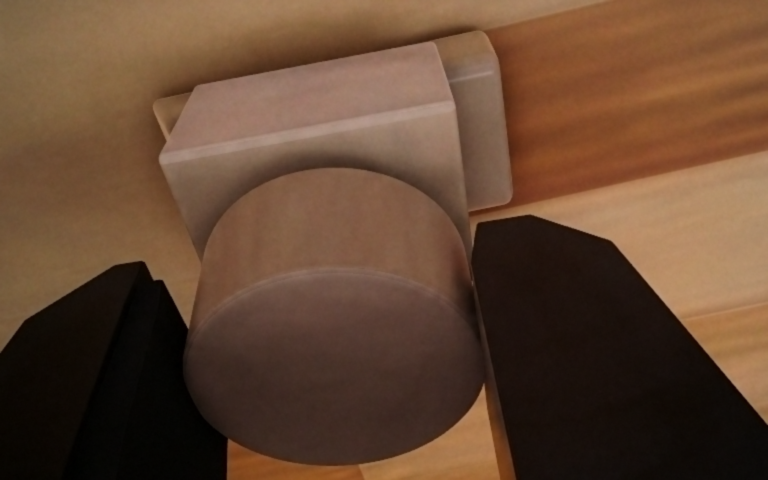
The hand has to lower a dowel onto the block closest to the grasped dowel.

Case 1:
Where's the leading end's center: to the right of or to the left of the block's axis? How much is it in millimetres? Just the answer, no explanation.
0.0 mm
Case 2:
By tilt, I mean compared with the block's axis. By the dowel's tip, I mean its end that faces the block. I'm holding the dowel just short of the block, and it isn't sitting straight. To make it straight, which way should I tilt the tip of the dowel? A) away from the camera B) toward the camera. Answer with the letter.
A
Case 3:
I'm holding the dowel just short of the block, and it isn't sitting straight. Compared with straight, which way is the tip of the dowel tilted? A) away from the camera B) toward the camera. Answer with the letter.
B
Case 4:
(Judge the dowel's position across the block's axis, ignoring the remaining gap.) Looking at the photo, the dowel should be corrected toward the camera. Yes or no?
Yes
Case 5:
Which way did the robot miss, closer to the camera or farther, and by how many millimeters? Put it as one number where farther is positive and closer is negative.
+0.6 mm
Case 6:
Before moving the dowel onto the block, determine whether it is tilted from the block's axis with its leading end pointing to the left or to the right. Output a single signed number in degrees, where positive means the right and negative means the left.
+1
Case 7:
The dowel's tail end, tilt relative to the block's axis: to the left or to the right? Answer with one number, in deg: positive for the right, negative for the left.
-1
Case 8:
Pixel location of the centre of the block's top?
(335, 250)
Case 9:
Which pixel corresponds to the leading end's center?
(336, 272)
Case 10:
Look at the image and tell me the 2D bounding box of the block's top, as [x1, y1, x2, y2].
[153, 100, 483, 368]
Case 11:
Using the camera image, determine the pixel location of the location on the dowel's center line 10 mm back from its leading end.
(336, 344)
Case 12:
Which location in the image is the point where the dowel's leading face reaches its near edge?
(333, 164)
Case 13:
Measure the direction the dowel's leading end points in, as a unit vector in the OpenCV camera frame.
[-0.05, -0.64, 0.77]
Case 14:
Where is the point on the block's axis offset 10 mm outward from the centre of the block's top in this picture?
(337, 314)
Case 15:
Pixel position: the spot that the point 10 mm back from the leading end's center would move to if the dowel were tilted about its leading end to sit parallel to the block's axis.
(338, 340)
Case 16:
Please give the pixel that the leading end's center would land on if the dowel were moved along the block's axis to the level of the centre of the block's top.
(335, 255)
